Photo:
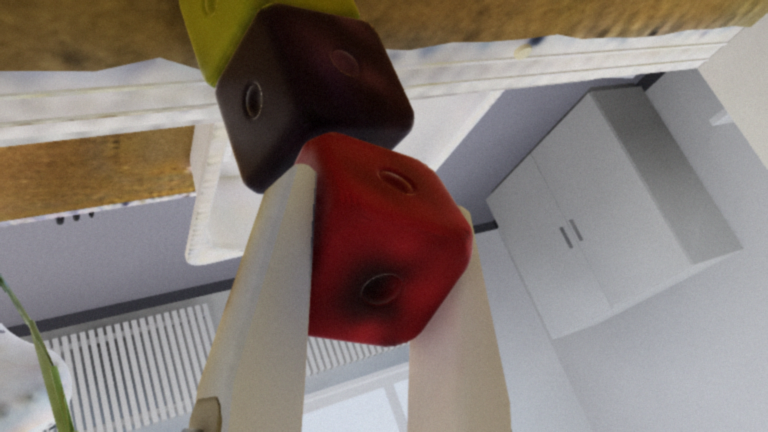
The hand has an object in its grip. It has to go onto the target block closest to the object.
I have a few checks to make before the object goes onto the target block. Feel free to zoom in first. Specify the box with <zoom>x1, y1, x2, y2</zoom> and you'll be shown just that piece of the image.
<zoom>140, 0, 470, 330</zoom>
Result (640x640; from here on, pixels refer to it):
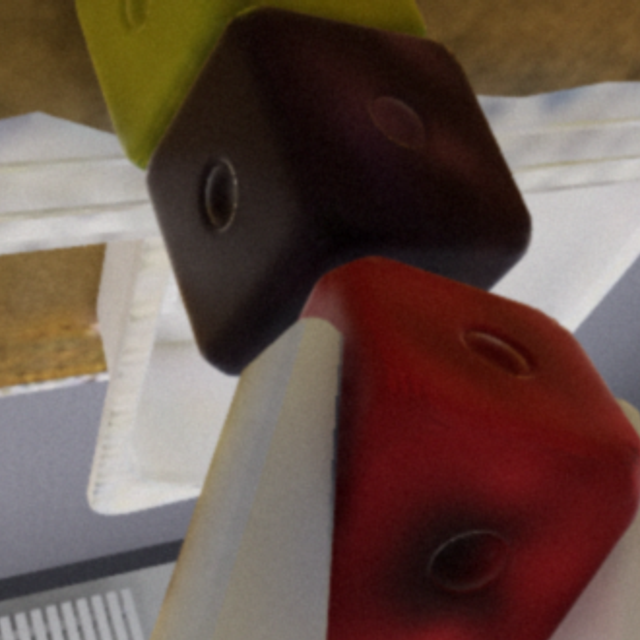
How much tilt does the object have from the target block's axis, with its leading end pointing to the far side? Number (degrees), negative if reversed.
28
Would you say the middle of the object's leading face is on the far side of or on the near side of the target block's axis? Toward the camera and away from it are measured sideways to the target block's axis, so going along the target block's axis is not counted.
Near side
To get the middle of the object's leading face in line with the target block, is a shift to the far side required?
Yes
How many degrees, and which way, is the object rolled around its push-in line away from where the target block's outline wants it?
2° clockwise.
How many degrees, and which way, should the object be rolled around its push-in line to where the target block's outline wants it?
2° counterclockwise.
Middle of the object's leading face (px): (397, 383)
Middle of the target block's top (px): (376, 315)
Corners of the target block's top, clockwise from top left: (329, 229), (544, 245), (411, 379), (209, 384)
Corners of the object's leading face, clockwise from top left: (333, 234), (566, 312), (449, 503), (227, 454)
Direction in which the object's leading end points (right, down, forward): [-0.28, -0.59, 0.75]
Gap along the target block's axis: 11.9 mm
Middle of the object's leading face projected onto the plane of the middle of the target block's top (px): (367, 303)
